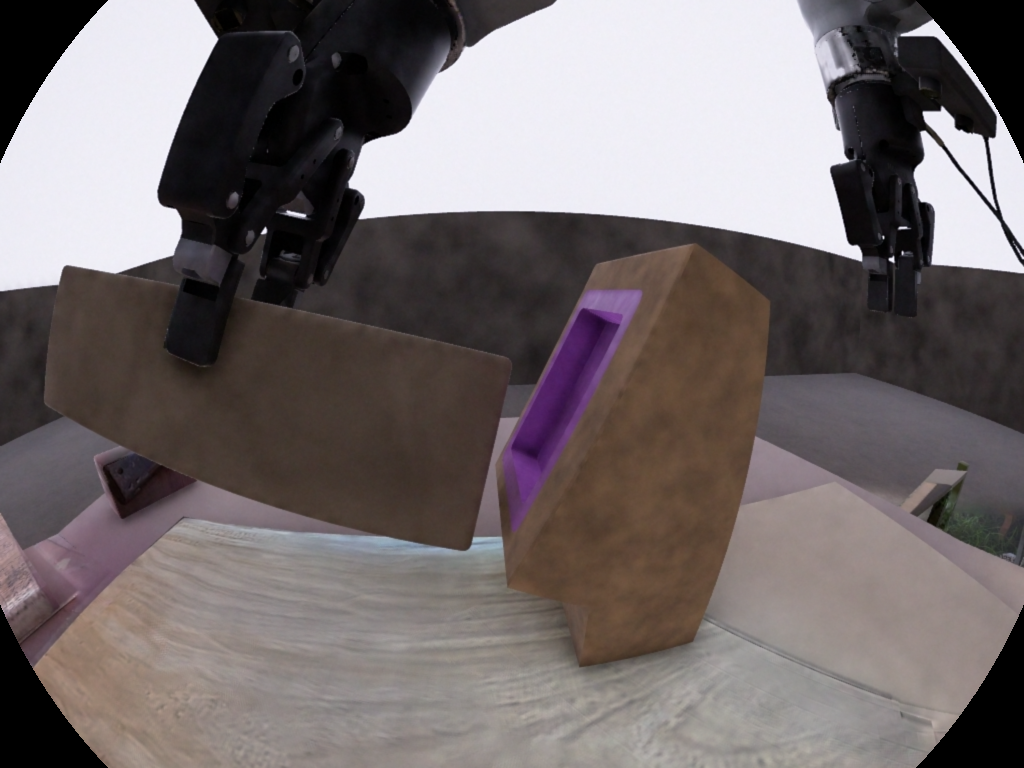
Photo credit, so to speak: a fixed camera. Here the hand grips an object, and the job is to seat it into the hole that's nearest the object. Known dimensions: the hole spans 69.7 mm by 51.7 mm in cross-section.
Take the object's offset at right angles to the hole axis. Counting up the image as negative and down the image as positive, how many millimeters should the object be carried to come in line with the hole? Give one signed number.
-29 mm
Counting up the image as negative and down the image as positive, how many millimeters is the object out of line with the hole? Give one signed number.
+29 mm
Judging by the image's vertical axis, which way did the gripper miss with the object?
Down
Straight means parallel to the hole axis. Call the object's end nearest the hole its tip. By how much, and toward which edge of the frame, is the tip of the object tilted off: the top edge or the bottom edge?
11.5° toward the top edge
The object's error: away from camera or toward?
Away from the camera.
